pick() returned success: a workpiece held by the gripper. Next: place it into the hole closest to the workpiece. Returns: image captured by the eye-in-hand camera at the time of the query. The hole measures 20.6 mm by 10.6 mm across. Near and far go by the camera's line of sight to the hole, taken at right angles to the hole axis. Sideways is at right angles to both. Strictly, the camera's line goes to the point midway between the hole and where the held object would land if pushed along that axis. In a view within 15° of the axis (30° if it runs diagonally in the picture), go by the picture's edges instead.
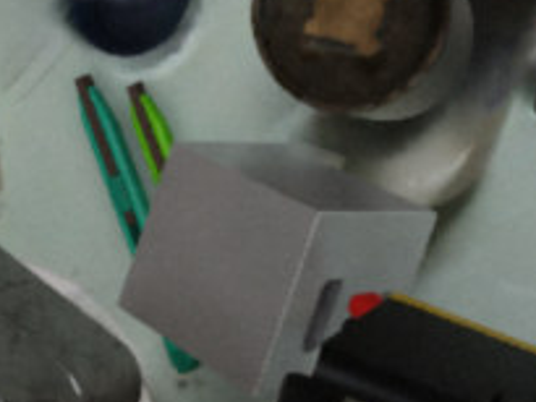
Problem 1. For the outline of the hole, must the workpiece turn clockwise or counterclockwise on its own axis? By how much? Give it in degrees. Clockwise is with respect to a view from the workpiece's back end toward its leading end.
6° clockwise
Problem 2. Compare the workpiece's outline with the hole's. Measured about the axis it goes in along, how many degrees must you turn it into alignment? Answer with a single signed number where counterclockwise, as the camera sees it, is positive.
-6 degrees
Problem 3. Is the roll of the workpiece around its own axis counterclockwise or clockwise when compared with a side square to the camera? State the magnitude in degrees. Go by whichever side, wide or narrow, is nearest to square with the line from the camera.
32° counterclockwise
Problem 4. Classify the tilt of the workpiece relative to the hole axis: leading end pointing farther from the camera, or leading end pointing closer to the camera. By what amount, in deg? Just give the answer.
10° farther
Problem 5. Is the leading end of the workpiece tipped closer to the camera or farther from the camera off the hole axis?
farther
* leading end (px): (349, 321)
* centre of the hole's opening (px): (321, 316)
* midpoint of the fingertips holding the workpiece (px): (411, 389)
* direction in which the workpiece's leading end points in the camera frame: [-0.62, -0.40, 0.67]
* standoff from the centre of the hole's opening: 7 mm
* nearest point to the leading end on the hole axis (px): (342, 328)
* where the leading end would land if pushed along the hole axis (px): (328, 309)
